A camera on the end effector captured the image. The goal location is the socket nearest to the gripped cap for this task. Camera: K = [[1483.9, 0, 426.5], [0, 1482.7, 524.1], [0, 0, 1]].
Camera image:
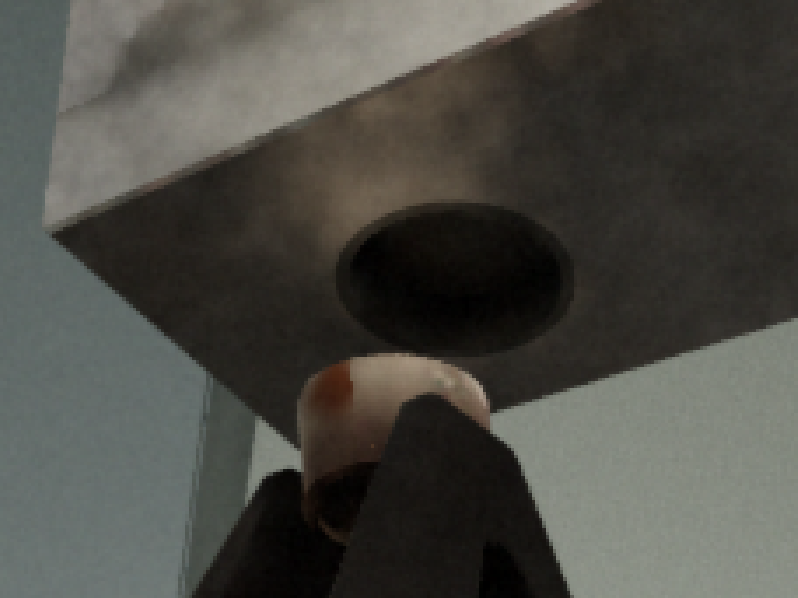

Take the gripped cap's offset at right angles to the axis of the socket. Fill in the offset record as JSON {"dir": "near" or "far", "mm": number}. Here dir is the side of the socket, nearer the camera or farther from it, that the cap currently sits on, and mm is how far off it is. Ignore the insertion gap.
{"dir": "near", "mm": 4.5}
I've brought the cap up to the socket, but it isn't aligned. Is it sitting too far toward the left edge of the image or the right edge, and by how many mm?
The left edge, 7.0 mm
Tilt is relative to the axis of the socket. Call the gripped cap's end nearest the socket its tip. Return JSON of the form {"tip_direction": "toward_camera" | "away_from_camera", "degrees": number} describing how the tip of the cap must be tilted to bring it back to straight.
{"tip_direction": "away_from_camera", "degrees": 4}
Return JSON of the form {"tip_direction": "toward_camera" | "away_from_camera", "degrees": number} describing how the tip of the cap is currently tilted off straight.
{"tip_direction": "toward_camera", "degrees": 4}
